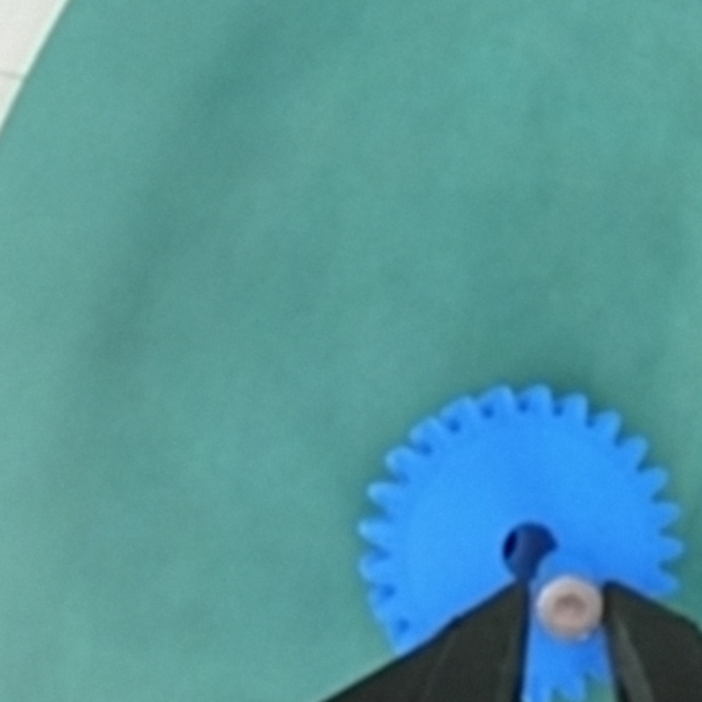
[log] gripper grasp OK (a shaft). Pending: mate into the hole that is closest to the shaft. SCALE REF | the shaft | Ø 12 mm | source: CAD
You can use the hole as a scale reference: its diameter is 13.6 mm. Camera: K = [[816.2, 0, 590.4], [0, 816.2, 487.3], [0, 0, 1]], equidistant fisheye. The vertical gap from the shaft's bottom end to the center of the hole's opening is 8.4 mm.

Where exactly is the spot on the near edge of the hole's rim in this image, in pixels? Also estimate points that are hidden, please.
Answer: [504, 542]

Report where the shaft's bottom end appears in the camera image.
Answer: [563, 574]

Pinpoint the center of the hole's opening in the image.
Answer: [530, 551]

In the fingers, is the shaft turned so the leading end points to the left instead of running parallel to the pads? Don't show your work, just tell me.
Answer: Yes

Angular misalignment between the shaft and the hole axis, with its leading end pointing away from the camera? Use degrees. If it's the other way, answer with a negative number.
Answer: 14

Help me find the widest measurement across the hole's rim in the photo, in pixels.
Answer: 56 px

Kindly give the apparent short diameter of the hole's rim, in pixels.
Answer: 54 px

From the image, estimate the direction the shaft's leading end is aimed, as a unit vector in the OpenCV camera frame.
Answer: [-0.06, -0.02, 1.00]

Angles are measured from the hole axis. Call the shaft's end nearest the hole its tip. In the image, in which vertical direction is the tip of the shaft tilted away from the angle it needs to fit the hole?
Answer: Up

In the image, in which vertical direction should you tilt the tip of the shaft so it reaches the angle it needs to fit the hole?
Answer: Down

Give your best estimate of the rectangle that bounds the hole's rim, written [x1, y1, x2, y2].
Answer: [503, 523, 557, 579]

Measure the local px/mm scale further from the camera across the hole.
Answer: 4.0

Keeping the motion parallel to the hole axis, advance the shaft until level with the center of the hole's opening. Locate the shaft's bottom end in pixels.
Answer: [553, 570]

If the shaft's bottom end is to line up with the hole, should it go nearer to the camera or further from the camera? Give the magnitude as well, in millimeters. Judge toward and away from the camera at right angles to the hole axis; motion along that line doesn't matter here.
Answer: Nearer, 7.1 mm

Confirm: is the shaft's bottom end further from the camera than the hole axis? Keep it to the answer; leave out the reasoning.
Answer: Yes
